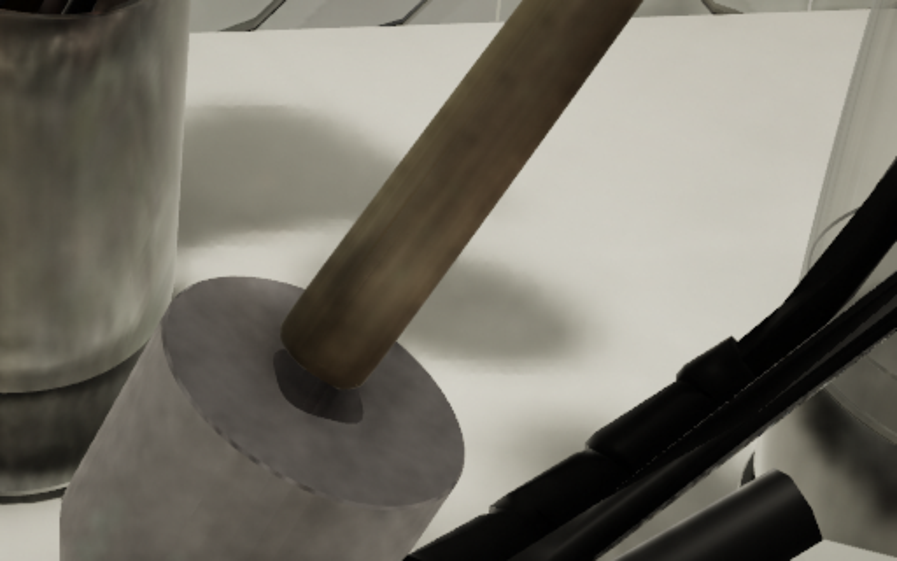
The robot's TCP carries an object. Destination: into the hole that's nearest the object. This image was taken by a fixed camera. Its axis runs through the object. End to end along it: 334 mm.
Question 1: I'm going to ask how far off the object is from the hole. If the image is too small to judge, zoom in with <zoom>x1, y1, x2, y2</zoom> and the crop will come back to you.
<zoom>160, 50, 630, 520</zoom>
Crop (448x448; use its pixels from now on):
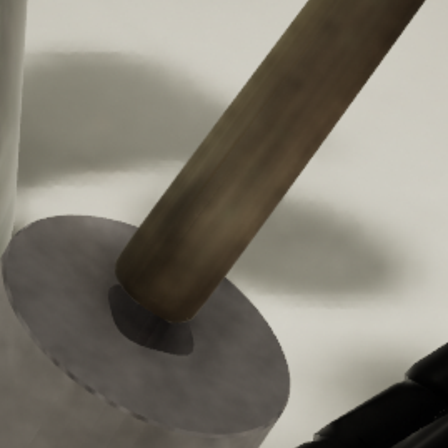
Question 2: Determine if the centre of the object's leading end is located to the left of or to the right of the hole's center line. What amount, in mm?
3.1 mm left
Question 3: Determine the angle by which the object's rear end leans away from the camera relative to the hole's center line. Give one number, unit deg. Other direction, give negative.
20.3
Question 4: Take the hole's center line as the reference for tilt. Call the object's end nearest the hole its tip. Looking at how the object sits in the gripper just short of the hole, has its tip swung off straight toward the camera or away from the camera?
Its tip has swung 20.3° toward the camera.
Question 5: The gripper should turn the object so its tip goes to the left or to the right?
So the tip goes to the right.
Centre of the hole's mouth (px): (151, 319)
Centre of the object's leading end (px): (144, 301)
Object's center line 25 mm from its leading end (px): (215, 206)
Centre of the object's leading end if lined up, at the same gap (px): (158, 308)
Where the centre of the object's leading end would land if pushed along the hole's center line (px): (137, 312)
